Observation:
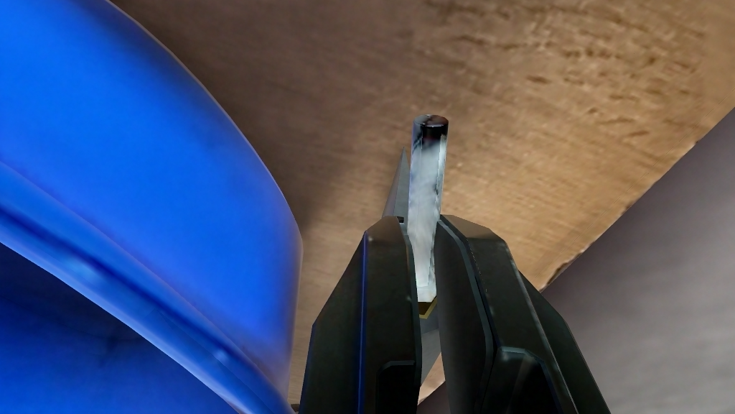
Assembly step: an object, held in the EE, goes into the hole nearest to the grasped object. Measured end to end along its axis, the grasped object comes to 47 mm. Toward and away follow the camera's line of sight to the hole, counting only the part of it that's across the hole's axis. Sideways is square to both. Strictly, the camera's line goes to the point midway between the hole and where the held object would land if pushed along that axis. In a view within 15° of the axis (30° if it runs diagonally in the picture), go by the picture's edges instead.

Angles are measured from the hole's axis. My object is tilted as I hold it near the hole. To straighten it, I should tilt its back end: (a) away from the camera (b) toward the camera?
b
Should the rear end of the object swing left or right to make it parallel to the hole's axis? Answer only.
Right
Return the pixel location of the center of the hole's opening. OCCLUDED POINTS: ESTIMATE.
[408, 291]
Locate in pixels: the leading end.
[418, 289]
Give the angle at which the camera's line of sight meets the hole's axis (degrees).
42
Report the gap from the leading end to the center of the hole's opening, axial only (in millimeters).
1.8
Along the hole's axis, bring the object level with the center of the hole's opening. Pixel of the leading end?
[416, 293]
